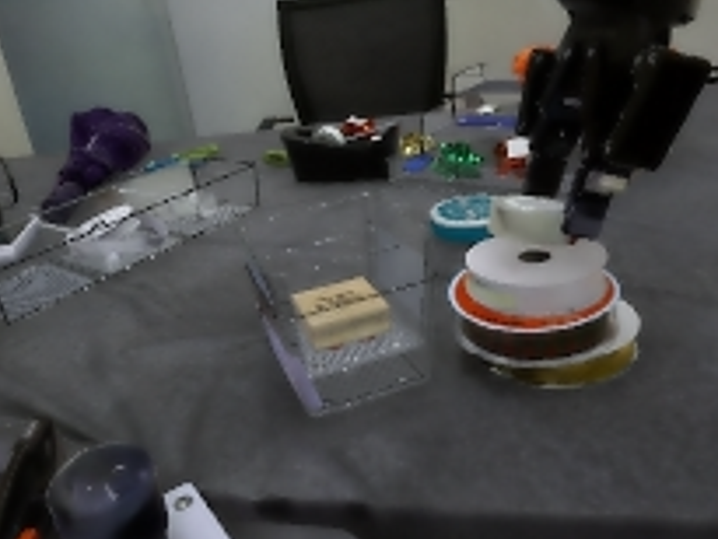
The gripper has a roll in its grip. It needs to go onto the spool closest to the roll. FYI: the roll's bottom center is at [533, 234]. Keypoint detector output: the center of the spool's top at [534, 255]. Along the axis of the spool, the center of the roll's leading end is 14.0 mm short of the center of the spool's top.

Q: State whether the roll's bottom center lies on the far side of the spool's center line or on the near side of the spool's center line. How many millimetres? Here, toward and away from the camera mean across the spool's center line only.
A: Hard to tell from this view: somewhere between 14.0 mm to the near side and 8.0 mm to the far side. A closer look or another angle would help.
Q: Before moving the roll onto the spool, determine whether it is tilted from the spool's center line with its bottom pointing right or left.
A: left
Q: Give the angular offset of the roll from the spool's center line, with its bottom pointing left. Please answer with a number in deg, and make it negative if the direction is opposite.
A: 9
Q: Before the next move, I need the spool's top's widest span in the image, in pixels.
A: 141
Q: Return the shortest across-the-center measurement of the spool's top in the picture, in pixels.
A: 55
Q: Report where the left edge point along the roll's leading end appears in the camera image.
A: [487, 229]
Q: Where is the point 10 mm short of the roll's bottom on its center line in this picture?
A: [535, 218]
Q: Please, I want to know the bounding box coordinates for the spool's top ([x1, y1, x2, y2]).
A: [466, 230, 606, 285]
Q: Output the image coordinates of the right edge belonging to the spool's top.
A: [607, 253]
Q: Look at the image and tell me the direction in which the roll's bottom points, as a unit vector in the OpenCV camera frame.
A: [-0.04, 0.96, 0.28]
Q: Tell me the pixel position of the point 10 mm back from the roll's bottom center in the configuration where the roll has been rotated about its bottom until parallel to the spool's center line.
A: [532, 218]
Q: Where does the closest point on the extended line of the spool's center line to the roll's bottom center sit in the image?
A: [533, 234]
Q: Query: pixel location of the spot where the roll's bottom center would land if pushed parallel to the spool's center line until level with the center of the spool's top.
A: [534, 255]
